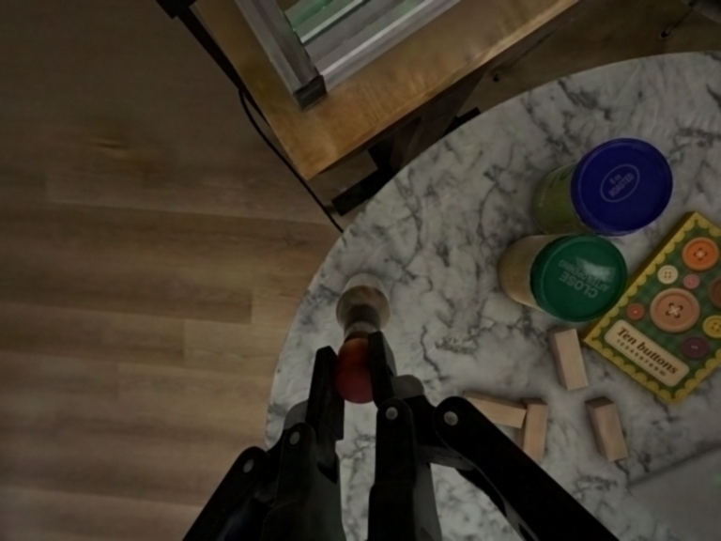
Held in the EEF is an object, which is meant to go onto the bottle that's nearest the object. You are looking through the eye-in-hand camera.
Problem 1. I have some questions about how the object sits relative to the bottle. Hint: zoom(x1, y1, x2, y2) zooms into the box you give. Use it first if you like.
zoom(330, 300, 430, 400)
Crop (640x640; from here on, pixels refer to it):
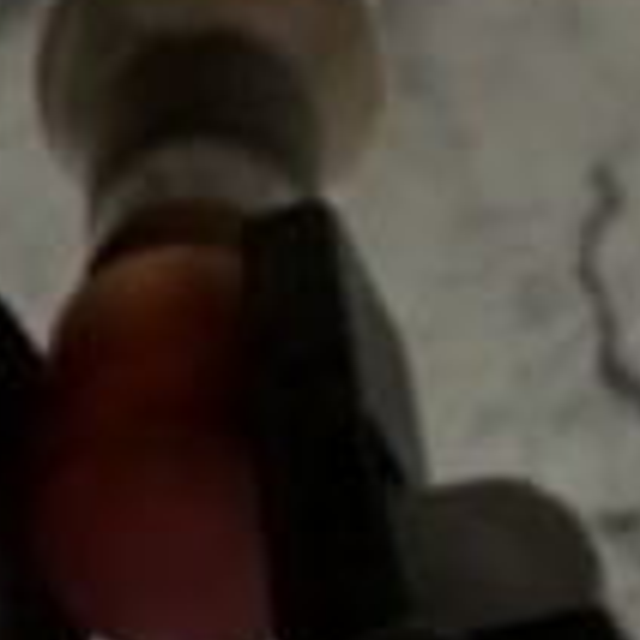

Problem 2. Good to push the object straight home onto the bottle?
Not yet. Tilt the object's rear end 16° to the near side, pivoting on its leading end. Move the object 2 mm to the near side. Then slide it straight on.

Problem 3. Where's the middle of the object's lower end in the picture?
(192, 368)

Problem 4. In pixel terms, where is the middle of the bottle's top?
(196, 314)

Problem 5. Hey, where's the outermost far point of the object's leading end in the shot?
(185, 483)

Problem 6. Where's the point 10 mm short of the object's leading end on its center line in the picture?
(184, 453)

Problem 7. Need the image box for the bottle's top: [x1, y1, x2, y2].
[77, 200, 314, 427]

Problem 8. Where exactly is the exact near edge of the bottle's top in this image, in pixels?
(203, 198)

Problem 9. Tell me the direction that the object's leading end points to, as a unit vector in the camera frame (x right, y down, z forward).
[0.06, -0.36, 0.93]

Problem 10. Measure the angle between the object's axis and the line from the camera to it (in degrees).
40

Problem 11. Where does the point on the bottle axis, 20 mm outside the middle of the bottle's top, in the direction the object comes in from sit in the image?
(189, 419)

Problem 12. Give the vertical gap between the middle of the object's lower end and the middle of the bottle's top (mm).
7

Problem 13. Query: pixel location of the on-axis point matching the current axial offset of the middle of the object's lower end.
(193, 349)

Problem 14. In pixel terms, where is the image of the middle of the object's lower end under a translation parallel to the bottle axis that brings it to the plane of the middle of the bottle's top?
(195, 331)
